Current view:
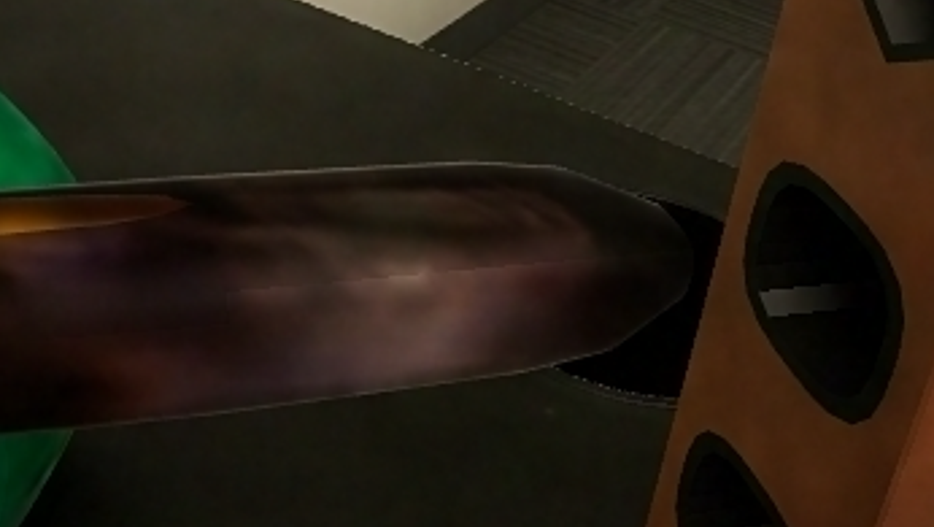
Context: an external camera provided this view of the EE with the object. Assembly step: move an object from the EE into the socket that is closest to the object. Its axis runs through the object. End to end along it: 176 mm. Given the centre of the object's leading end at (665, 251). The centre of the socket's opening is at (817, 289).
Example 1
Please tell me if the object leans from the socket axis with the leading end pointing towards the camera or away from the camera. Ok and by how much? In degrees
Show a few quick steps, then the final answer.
If it were straight, the object would be seen about 62° from end-on
It's seen about 58° from end-on
Its tail end leans 62 - 58 = 4° towards the camera, so its leading end points away from the camera
Final answer: away, 4°

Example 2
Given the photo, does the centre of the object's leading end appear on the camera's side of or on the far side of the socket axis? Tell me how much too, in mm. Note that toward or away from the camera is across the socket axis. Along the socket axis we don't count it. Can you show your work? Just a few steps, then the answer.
Leading end at (665, 251), socket at (817, 289)
Gap along the axis ≈ 16.3 mm
Pushed straight in, it lands at (803, 239)
Its miss has a component of 8.4 px away from the camera
Scale that way ≈ 5.27 px/mm
Offset = 8.4 / 5.27 = 1.6 mm
Final answer: far side, 1.6 mm

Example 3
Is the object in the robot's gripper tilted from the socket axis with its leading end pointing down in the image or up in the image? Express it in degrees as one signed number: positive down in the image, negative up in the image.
+1
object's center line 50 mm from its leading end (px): (151, 284)
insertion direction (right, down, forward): [0.89, -0.06, 0.45]
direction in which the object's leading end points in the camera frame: [0.86, -0.04, 0.51]
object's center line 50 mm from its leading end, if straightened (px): (144, 296)
